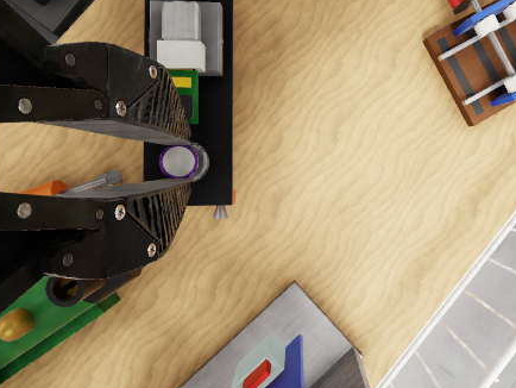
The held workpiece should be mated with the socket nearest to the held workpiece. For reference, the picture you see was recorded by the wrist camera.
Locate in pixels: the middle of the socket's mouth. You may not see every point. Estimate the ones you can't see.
[185, 162]

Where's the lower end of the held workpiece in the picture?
[180, 161]

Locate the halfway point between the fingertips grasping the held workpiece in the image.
[181, 161]

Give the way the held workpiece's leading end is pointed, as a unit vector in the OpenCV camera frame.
[-0.30, 0.03, 0.95]

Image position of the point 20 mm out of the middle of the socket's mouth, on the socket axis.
[173, 162]

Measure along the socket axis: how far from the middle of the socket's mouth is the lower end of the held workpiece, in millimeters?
10.5 mm

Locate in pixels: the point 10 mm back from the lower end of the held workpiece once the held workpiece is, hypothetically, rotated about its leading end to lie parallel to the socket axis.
[174, 161]

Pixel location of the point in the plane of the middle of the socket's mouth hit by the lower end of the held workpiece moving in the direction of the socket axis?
[185, 161]

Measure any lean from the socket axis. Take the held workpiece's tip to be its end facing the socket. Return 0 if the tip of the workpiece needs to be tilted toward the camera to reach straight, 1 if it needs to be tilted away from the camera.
0

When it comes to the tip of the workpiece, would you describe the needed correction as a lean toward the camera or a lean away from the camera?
Toward

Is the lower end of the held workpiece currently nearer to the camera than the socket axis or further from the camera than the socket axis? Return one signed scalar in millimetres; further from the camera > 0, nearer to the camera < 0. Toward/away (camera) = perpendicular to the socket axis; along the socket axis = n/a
-0.4
